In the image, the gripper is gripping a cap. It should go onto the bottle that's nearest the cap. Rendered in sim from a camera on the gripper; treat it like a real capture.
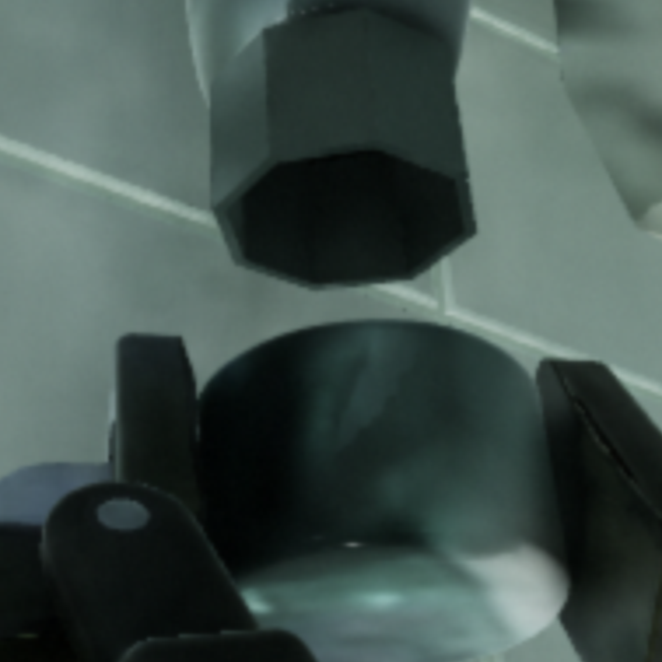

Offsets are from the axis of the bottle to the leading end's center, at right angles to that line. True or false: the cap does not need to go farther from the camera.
False
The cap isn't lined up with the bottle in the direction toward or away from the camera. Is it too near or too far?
Too near
